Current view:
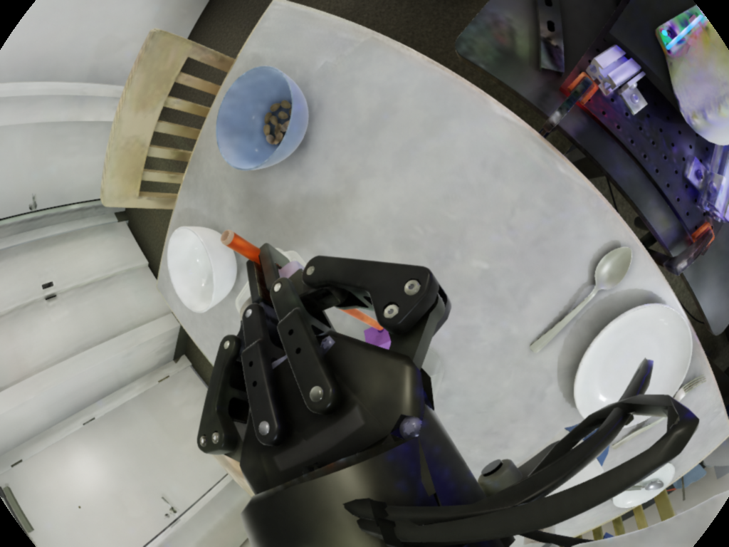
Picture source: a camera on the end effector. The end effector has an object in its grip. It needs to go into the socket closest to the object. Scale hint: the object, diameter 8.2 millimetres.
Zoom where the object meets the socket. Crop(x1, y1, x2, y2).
crop(330, 270, 430, 370)
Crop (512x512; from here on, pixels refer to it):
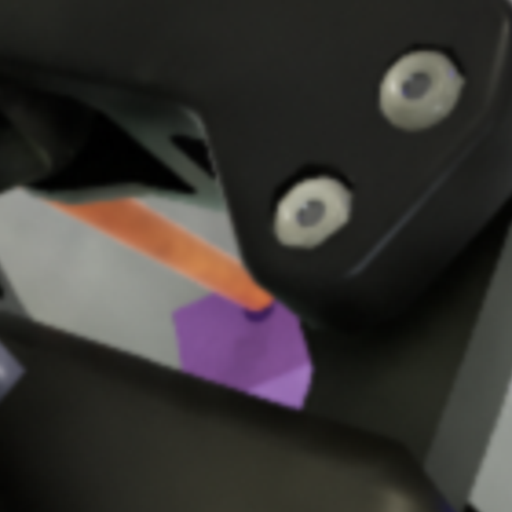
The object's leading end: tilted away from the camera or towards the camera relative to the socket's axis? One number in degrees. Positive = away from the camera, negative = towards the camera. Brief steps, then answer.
If it were straight, the object would be seen about 39° from end-on
It's seen about 23° from end-on
Its back end leans 39 - 23 = 16° towards the camera, so its leading end points away from the camera
=> 16
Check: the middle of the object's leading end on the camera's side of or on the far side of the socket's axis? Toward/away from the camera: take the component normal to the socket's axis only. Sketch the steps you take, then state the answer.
Leading end at (257, 292), socket at (259, 304)
Gap along the axis ≈ 10.6 mm
Pushed straight in, it lands at (282, 307)
Its miss has a component of 21.6 px towards the camera
Scale that way ≈ 3.41 px/mm
Offset = 21.6 / 3.41 = 6.3 mm
=> Camera's side
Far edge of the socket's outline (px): (246, 296)
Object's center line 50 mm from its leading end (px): (169, 244)
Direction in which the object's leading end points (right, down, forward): [0.39, 0.35, 0.85]
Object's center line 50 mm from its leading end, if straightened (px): (120, 212)
